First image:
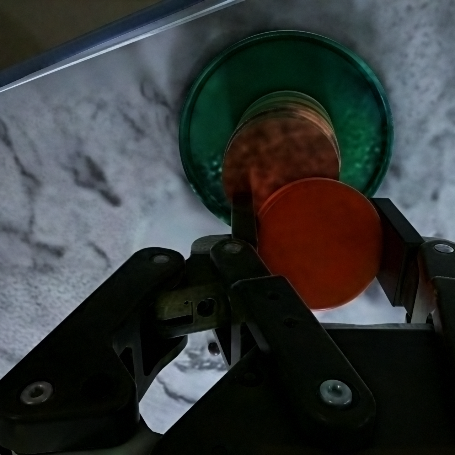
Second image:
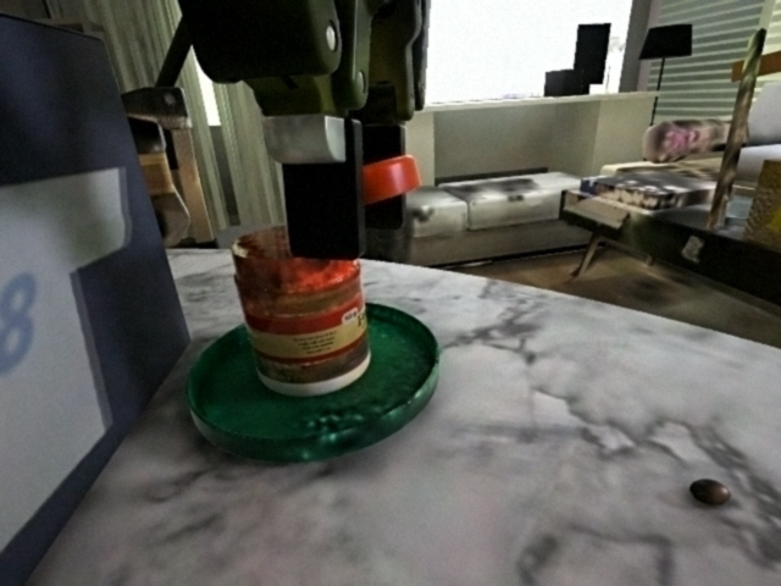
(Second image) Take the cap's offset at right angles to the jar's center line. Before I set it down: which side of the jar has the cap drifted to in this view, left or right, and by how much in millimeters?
Right, 22.9 millimeters

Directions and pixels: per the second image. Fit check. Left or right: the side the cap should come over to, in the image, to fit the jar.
Left

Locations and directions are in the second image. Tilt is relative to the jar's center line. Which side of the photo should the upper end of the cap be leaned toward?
The right.

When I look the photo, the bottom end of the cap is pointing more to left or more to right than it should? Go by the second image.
right

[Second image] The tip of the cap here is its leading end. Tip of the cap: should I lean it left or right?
Left.

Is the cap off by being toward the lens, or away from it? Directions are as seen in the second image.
Away from the lens, 3.1 mm.

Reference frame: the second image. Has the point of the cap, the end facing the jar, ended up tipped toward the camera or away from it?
Toward the camera
